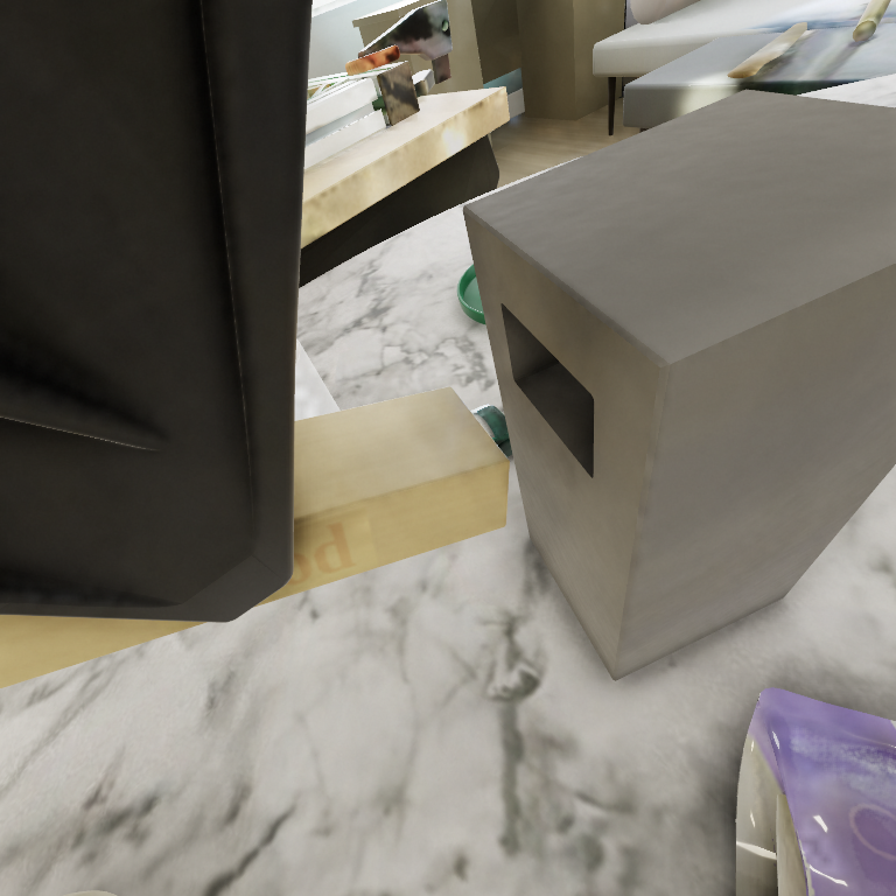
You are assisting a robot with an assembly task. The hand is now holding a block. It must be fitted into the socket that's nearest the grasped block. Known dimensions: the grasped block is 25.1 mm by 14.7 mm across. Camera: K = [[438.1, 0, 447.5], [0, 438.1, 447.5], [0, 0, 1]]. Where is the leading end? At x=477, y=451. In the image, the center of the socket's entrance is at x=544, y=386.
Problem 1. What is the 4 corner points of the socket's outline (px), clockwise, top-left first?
x=500, y=301, x=594, y=397, x=593, y=480, x=513, y=380

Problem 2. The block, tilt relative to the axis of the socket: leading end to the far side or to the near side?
far side

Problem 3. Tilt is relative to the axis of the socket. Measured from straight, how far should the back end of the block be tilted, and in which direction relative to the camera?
11°, away from the camera

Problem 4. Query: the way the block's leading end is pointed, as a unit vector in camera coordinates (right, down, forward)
[0.94, -0.24, 0.25]

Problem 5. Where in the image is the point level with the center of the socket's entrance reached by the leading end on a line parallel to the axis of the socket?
x=544, y=421

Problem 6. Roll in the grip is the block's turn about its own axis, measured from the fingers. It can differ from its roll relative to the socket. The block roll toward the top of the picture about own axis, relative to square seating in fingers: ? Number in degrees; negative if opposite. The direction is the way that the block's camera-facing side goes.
+8

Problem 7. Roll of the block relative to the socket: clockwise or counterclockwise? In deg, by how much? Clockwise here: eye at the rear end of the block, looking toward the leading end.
7° counterclockwise

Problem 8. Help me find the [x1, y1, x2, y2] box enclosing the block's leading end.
[451, 384, 511, 527]

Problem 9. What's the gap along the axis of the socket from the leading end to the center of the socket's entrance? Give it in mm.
13.3 mm

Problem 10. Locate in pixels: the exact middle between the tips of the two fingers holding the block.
x=255, y=515

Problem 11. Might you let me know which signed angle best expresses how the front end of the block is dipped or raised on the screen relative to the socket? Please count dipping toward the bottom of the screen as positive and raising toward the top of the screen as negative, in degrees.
+9°

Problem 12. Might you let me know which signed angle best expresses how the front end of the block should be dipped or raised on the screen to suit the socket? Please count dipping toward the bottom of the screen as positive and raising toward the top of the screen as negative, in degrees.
-9°

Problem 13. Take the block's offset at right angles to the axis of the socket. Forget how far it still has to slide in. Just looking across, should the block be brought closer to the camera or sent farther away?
closer

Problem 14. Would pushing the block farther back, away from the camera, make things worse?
Yes

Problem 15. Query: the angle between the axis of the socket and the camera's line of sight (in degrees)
72

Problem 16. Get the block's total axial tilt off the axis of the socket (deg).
15
